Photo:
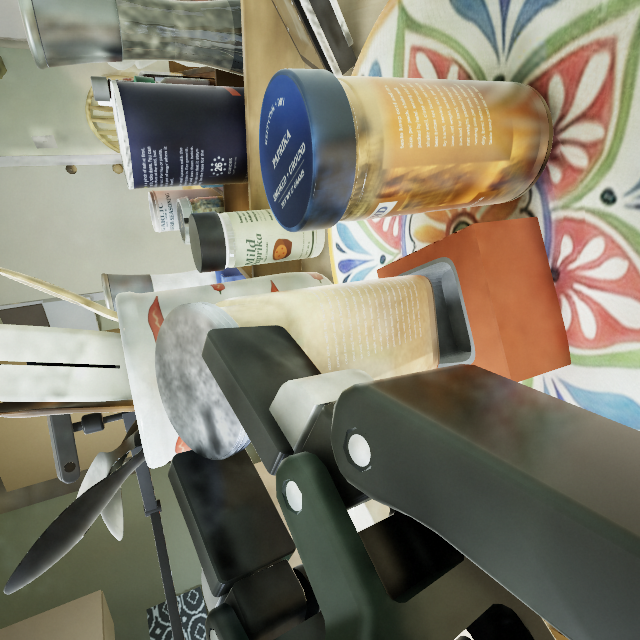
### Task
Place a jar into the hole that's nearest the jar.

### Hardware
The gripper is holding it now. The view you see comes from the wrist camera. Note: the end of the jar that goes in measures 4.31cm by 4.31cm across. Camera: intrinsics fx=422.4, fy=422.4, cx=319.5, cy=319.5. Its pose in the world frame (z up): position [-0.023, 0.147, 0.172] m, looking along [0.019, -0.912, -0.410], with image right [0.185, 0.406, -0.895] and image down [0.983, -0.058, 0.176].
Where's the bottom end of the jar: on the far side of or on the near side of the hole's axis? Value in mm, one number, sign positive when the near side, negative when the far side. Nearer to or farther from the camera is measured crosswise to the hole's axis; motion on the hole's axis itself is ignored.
-0.5

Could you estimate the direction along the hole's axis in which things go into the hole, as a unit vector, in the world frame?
[0.00, 0.00, -1.00]

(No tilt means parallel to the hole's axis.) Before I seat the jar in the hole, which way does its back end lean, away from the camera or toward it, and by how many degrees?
Toward the camera, by 24 degrees.

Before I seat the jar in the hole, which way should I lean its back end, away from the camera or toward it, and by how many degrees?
Away from the camera, by 24 degrees.

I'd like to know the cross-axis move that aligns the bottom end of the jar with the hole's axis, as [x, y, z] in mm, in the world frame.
[0.0, 0.5, 0.0]

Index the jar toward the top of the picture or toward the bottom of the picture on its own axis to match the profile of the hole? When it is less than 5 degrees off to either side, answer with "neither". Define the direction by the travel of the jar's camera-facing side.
up

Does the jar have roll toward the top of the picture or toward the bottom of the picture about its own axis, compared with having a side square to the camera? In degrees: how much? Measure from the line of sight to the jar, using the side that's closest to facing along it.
13 degrees down

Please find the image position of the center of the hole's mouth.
(429, 316)

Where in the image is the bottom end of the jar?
(394, 324)

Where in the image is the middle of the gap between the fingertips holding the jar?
(219, 397)

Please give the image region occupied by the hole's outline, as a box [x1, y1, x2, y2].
[392, 257, 475, 365]

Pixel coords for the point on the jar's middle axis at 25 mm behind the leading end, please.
(362, 333)

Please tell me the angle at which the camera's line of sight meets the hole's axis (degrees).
52

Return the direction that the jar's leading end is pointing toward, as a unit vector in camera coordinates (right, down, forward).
[0.65, -0.14, 0.75]

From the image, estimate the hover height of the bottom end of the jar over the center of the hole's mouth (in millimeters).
19.7

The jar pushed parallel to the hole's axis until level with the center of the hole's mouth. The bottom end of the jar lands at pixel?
(428, 317)

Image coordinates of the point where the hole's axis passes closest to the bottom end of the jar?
(395, 324)

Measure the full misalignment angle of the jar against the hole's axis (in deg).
24
